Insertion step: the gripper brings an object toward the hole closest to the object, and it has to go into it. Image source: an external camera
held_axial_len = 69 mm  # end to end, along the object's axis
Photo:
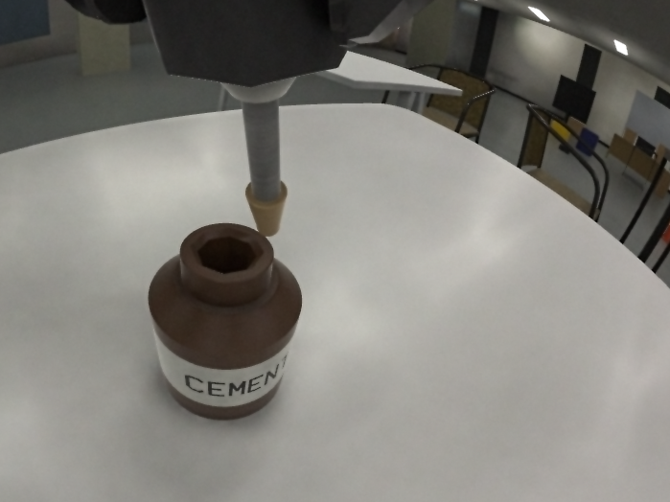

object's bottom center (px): [268, 231]
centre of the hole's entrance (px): [226, 249]
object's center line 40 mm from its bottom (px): [256, 57]
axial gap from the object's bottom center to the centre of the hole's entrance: 9.3 mm
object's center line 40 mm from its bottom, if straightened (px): [290, 27]
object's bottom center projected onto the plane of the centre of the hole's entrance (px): [264, 265]

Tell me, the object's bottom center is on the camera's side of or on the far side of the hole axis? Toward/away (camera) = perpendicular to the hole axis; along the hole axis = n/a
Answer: camera's side

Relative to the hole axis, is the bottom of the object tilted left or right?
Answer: right

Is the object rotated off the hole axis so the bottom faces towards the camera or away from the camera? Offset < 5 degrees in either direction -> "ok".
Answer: away
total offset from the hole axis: 9.9 mm
